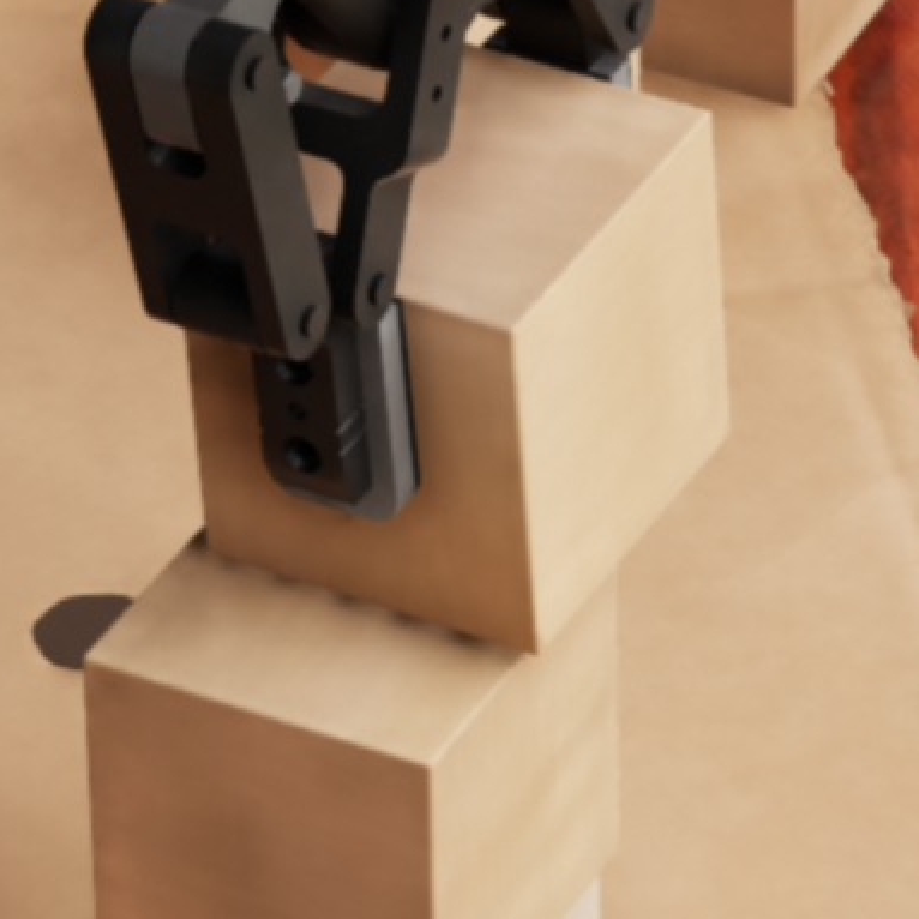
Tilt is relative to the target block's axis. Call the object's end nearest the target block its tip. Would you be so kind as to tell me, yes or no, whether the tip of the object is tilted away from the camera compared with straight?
Yes
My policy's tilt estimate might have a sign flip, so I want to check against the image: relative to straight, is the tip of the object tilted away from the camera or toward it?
The tip is tilted away from the camera.
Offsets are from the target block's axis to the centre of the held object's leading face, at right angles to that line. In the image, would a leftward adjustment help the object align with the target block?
Yes
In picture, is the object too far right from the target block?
Yes
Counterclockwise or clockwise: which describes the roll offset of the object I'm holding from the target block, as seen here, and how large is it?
Clockwise, 2°.
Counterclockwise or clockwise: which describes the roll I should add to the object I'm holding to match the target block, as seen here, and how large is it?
Counterclockwise, 2°.
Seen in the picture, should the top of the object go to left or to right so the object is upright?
right
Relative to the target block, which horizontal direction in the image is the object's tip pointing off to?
Right
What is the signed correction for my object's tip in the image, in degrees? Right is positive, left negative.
-3°
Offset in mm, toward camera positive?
-21.3 mm
